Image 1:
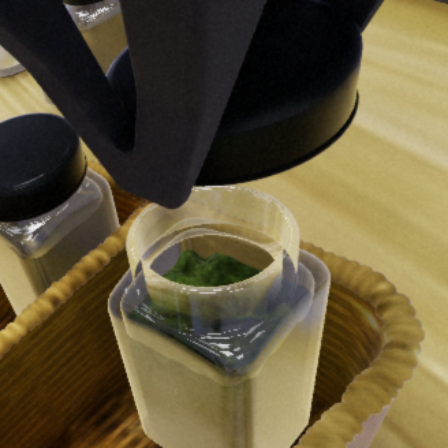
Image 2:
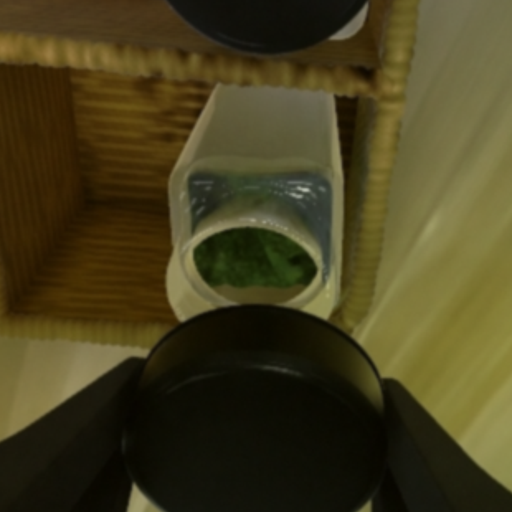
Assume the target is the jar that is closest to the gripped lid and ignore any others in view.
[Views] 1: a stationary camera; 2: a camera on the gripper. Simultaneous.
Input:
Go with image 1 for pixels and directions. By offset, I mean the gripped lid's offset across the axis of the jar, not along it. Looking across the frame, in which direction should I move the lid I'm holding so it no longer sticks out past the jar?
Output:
To the left.
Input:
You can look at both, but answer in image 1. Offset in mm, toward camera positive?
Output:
-2.9 mm
